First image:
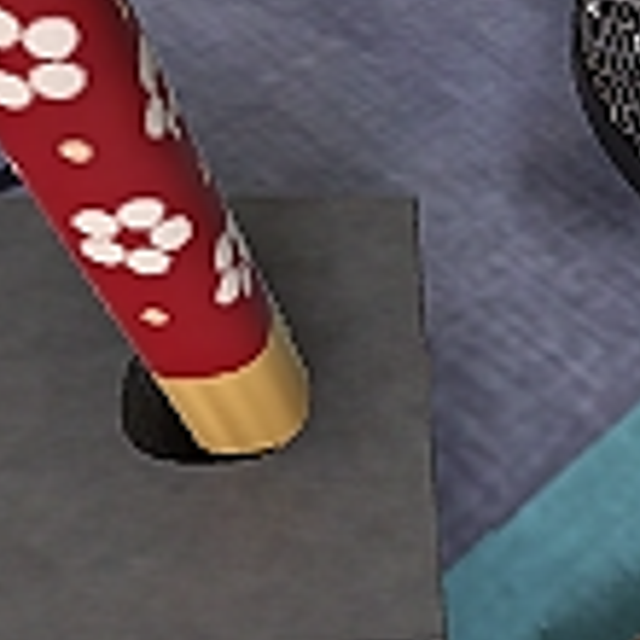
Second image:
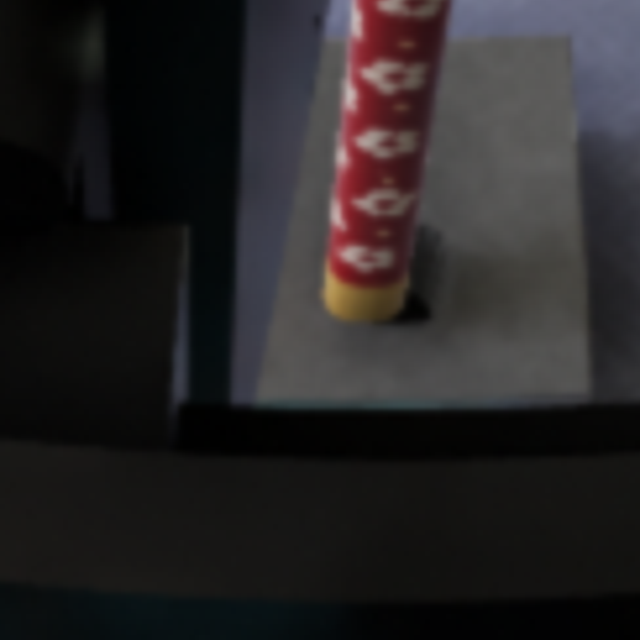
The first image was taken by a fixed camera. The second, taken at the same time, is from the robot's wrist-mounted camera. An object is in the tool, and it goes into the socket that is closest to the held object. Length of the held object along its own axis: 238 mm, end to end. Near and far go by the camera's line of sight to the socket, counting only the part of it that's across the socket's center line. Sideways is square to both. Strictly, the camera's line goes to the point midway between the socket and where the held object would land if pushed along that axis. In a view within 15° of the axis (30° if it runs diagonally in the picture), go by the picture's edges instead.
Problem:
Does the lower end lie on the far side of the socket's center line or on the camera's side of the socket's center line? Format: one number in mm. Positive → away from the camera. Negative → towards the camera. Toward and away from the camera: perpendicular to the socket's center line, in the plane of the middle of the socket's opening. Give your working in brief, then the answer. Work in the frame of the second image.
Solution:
The second image: lower end at (364, 295), socket at (393, 272)
The first image: lower end at (256, 413), socket at (214, 391)
Let g be the gap along the axis, d the offset away from the second image's camera, and s the offset to the right in the second image
s ≈ -2.3 mm
In the second image it looks -3.0 mm out along the axis: 0.3 g + 0.95 d + 0.02 s = -3.0
In the first image it looks -2.0 mm out along the axis: 0.61 g + 0.34 d + 0.72 s = -2.0
Solving: g = 1.4 mm, d = -3.6 mm
Final answer: -3.6
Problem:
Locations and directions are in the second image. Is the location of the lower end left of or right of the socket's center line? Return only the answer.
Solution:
left
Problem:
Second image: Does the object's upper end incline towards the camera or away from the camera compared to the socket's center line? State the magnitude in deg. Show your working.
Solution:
Lower end at (364, 295)
30 mm back along its center line: (383, 147)
If it were straight, that would be at (384, 202)
The difference has a component of 56.4 px away from the camera
At about 10.22 px/mm, that's 56.4 / 10.22 = 5.5 mm
Its upper end leans asin(5.5 / 30) = 11° that way, so its lower end points towards the camera
Final answer: 11° away
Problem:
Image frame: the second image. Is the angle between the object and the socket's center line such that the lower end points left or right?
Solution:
right
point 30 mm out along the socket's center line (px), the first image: (113, 5)
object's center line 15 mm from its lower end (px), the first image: (169, 259)
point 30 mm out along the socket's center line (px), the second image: (418, 177)
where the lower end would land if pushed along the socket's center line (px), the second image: (363, 298)
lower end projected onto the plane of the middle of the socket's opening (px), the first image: (259, 425)
